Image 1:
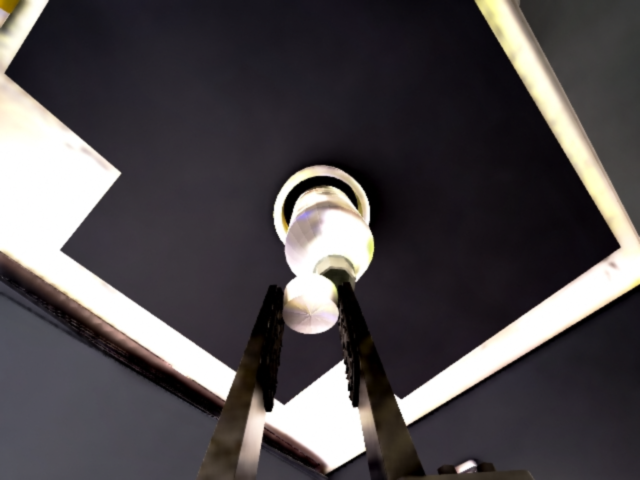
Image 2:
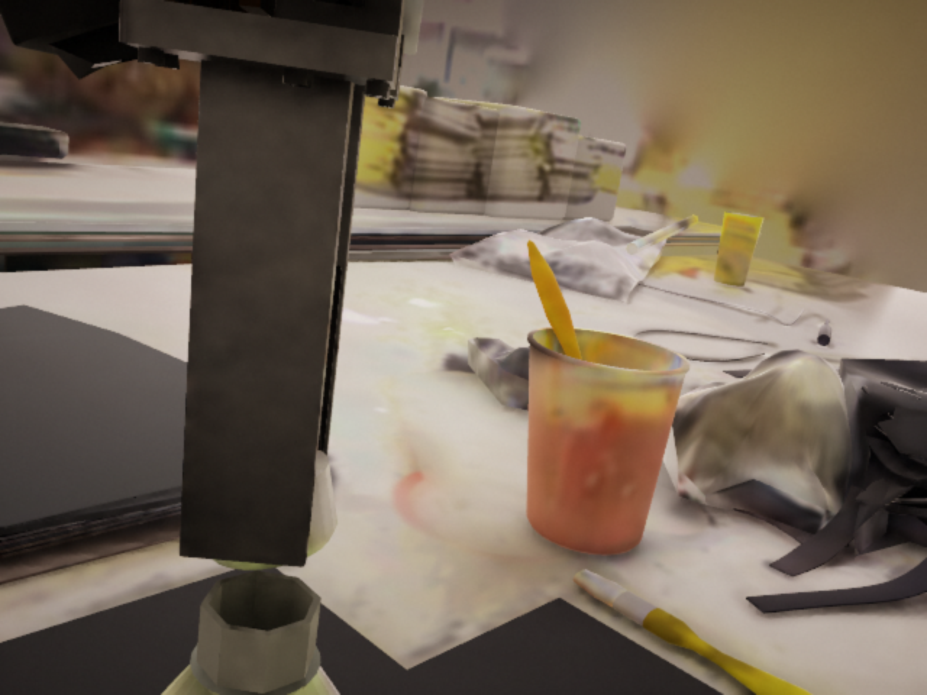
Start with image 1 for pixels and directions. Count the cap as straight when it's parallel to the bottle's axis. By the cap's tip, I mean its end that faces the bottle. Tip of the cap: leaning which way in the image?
Right
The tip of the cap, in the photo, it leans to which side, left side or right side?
right
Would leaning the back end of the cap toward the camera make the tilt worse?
No
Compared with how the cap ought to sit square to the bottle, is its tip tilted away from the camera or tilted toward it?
Toward it
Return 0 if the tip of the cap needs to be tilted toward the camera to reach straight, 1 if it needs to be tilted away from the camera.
1
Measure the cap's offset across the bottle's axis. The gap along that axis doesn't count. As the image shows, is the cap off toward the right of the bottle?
No
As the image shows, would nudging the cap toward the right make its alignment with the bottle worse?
No
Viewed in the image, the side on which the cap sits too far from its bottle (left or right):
Left
